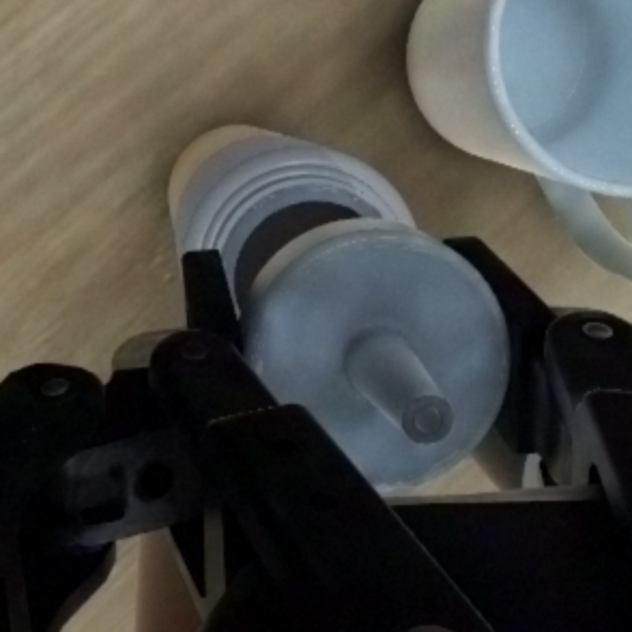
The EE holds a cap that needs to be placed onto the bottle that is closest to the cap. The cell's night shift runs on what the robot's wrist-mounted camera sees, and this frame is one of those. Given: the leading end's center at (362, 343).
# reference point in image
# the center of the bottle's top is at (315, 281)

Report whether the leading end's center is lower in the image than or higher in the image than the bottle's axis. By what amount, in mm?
lower, 4.6 mm
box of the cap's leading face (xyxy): [235, 217, 487, 466]
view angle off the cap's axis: 20°
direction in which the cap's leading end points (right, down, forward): [-0.03, -0.06, 1.00]
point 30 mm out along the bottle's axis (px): (351, 322)
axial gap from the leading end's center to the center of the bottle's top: 24.6 mm
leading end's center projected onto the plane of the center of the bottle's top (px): (330, 306)
